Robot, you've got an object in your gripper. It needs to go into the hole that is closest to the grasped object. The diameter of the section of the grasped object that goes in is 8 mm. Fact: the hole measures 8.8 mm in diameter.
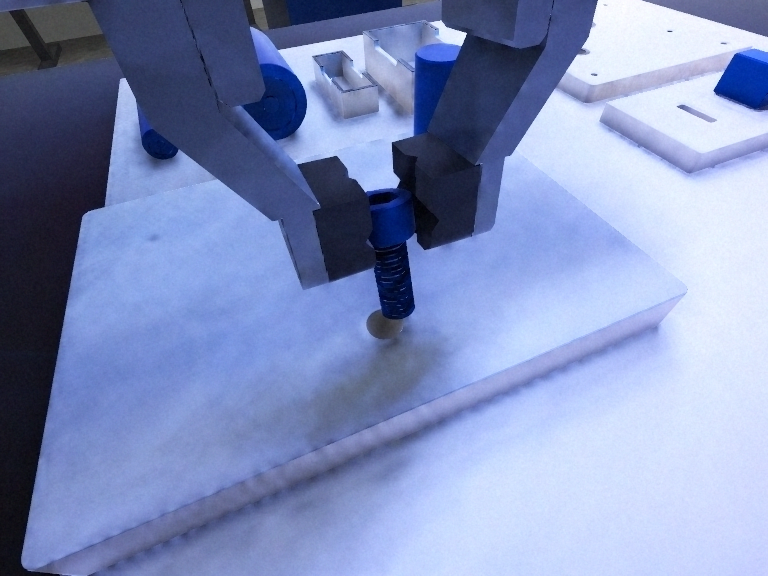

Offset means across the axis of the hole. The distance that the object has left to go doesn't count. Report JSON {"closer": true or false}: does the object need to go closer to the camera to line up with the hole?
{"closer": true}
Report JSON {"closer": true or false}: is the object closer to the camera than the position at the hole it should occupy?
{"closer": false}
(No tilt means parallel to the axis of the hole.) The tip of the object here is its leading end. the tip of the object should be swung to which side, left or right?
left
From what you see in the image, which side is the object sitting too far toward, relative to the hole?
The right
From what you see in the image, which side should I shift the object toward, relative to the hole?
The left
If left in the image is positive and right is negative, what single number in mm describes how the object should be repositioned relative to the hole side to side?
+3.5 mm
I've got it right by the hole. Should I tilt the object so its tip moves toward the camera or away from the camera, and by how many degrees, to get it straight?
Tip away from the camera, 17°
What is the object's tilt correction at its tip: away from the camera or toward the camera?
The tip needs 17° away from the camera.
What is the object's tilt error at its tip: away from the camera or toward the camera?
The tip is off by 17° toward the camera.
